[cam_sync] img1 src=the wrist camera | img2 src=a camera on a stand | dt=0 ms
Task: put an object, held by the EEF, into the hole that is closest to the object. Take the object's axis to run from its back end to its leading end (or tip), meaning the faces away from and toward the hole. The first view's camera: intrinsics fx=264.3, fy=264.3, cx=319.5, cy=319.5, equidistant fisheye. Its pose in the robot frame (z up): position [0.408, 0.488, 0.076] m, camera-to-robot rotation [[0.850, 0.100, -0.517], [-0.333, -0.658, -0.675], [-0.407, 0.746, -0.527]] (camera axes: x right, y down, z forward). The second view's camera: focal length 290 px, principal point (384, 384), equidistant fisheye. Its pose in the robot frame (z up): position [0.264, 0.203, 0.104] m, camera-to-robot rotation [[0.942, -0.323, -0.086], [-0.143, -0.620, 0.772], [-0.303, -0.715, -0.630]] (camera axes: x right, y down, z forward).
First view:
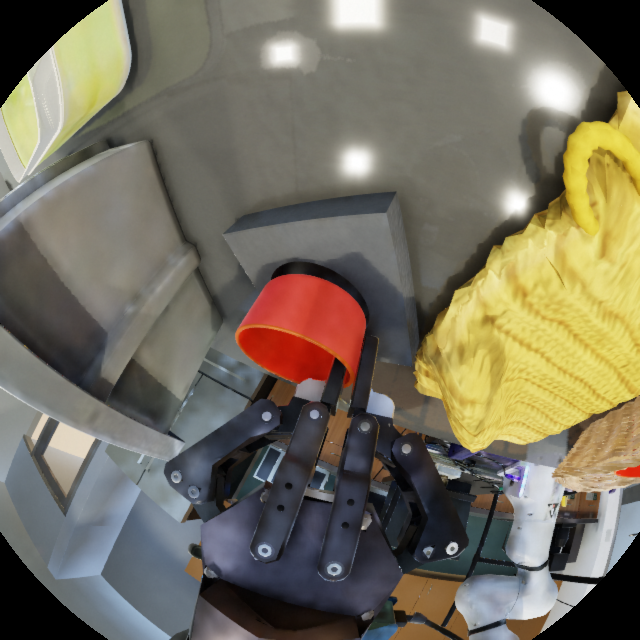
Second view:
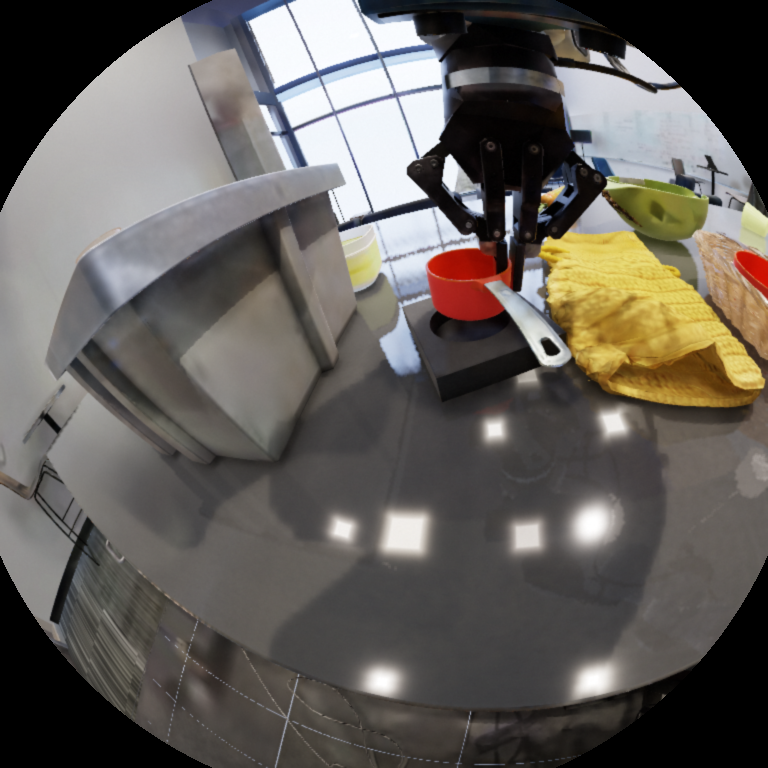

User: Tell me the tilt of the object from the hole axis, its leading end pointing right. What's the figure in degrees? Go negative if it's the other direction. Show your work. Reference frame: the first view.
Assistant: Leading end at (313, 310)
30 mm back along its center line: (294, 358)
If it were straight, that would be at (288, 355)
The difference has a component of 6.5 px right
At about 2.03 px/mm, that's 6.5 / 2.03 = 3.2 mm
Its back end leans asin(3.2 / 30) = 6° that way, so its leading end points left
Answer: -6

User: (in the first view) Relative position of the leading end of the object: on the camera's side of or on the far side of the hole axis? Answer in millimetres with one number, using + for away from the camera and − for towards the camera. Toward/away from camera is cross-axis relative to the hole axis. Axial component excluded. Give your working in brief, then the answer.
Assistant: The first view: leading end at (313, 310), hole at (317, 304)
The second view: leading end at (470, 301), hole at (469, 317)
Let g be the gap along the axis, d the offset away from the first view's camera, and s the offset to the right in the first view
s ≈ 0.1 mm
In the first view it looks 3.9 mm out along the axis: 0.82 g + 0.57 d = 3.9
In the second view it looks 12.2 mm out along the axis: 0.86 g - 0.47 d - 0.19 s = 12.2
Solving: g = 10.0 mm, d = -7.6 mm
Answer: -7.6
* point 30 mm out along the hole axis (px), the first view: (294, 344)
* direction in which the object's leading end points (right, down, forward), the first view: [0.31, -0.79, 0.52]
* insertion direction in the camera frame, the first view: [0.41, -0.75, 0.53]
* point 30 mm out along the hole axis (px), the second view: (463, 282)
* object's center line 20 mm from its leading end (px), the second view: (469, 277)
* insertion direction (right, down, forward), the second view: [0.30, 0.72, 0.63]
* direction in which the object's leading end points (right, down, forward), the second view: [0.21, 0.70, 0.69]
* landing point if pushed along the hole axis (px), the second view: (472, 312)
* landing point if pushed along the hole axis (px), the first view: (321, 297)
